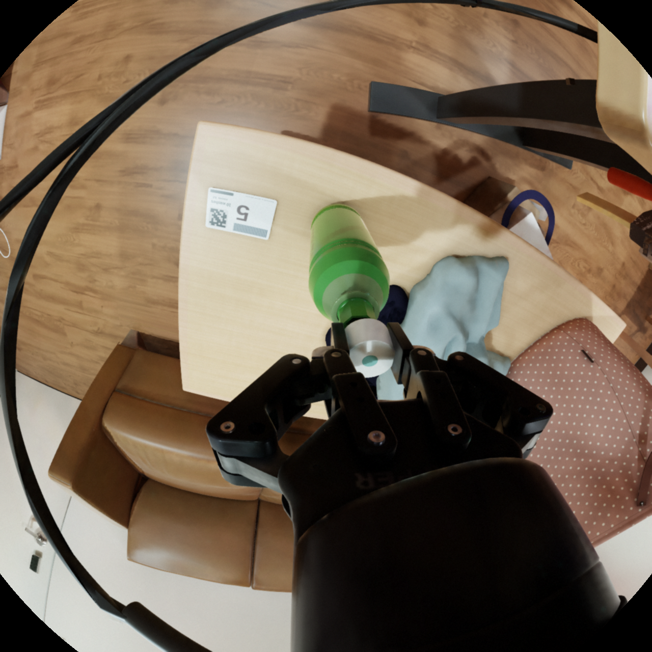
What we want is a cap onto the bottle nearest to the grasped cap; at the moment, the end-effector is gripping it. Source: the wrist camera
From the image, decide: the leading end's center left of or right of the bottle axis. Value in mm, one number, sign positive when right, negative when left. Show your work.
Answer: Leading end at (364, 337), bottle at (358, 330)
Gap along the axis ≈ 5.5 mm
Pushed straight on, it lands at (363, 331)
Its miss has a component of 4.5 px right
Scale that way ≈ 1.59 px/mm
Offset = 4.5 / 1.59 = 2.8 mm
Answer: 2.8
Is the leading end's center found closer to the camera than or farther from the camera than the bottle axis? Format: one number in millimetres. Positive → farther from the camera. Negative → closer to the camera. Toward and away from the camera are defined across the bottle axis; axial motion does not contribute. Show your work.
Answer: Leading end at (364, 337), bottle at (358, 330)
Gap along the axis ≈ 5.5 mm
Pushed straight on, it lands at (363, 331)
Its miss has a component of 1.9 px farther from the camera
Scale that way ≈ 1.22 px/mm
Offset = 1.9 / 1.22 = 1.6 mm
Answer: 1.6
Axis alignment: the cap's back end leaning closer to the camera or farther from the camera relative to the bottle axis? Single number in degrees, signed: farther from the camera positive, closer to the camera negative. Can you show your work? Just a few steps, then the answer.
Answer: If it were straight, the cap would be seen about 41° from end-on
It's seen about 42° from end-on
Its back end leans 42 - 41 = 1° farther from the camera, so its leading end points closer to the camera
Answer: 1
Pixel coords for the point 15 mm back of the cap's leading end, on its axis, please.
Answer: (368, 354)
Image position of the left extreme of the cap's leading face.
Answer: (341, 341)
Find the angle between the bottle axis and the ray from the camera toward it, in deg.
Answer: 40
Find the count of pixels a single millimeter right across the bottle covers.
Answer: 1.6
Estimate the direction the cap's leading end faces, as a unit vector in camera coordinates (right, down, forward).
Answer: [-0.04, -0.62, 0.78]
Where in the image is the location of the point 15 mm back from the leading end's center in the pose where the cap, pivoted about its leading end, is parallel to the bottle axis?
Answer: (368, 353)
